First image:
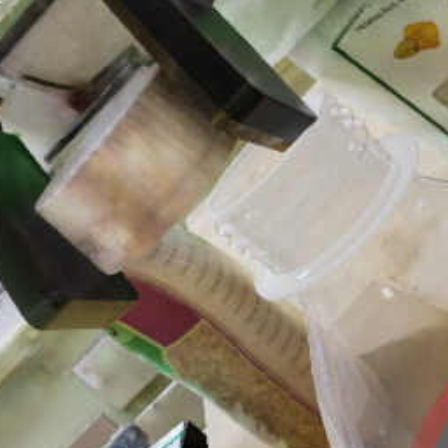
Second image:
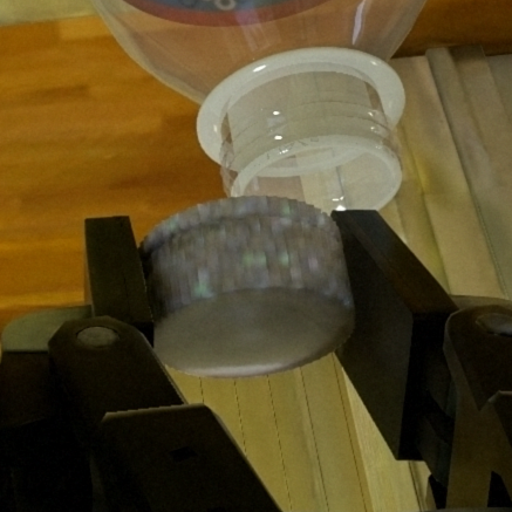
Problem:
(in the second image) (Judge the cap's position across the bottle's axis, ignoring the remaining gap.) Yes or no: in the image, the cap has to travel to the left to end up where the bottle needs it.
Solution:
No
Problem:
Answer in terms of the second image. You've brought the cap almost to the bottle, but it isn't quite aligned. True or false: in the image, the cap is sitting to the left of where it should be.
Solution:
True
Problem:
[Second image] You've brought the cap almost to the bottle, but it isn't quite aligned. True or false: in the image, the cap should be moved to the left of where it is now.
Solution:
False
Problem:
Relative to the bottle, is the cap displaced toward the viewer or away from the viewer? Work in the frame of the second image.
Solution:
Away from the viewer
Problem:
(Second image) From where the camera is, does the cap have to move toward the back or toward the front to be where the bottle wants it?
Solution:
front
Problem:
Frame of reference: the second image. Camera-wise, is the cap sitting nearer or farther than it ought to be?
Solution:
farther
